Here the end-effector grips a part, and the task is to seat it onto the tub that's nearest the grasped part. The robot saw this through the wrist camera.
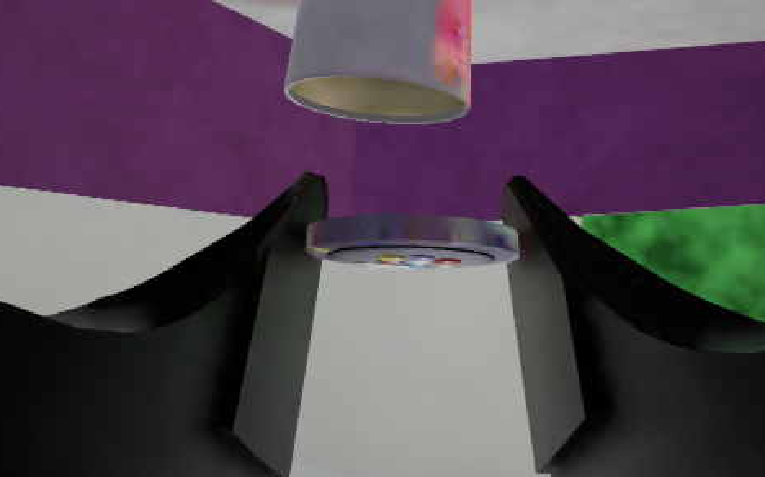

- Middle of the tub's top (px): (376, 103)
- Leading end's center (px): (410, 234)
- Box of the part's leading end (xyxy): [306, 214, 517, 249]
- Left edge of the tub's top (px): (317, 98)
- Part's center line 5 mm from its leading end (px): (410, 256)
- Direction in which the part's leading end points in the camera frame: [0.03, -0.94, 0.33]
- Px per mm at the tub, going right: 4.2
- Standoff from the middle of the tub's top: 29.9 mm
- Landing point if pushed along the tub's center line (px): (421, 107)
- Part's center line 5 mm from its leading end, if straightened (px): (408, 256)
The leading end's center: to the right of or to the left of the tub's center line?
Right
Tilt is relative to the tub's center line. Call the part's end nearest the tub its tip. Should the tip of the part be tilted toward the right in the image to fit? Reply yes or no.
yes
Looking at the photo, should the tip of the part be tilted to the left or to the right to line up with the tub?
To the right.
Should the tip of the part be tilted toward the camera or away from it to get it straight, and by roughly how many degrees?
Toward the camera, 8°
